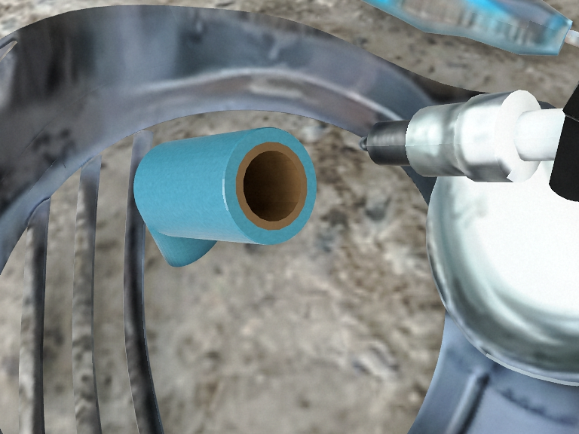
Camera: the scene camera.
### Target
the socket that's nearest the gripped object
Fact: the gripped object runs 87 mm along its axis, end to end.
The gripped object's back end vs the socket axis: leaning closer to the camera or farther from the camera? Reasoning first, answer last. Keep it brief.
If it were straight, the gripped object would be seen about 45° from end-on
It's seen about 47° from end-on
Its back end leans 47 - 45 = 2° farther from the camera, so its leading end points closer to the camera
=> farther

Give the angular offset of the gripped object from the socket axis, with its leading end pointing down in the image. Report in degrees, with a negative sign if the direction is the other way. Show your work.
Leading end at (362, 144)
50 mm back along its center line: (522, 135)
If it were straight, that would be at (518, 129)
The difference has a component of 6.7 px down in the image
At about 4.36 px/mm, that's 6.7 / 4.36 = 1.5 mm
Its back end leans asin(1.5 / 50) = 2° that way, so its leading end points up in the image
=> -2

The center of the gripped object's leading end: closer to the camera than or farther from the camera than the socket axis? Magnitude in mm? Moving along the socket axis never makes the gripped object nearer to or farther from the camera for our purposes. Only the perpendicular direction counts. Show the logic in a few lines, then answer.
Leading end at (362, 144), socket at (273, 186)
Gap along the axis ≈ 30.0 mm
Pushed straight in, it lands at (296, 150)
Its miss has a component of 26.2 px farther from the camera
Scale that way ≈ 2.44 px/mm
Offset = 26.2 / 2.44 = 10.7 mm
=> 10.7 mm farther

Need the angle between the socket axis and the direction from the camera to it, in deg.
37

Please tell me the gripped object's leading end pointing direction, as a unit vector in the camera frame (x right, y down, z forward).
[-0.65, -0.05, 0.76]

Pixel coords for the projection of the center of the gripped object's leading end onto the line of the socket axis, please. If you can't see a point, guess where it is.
(337, 184)
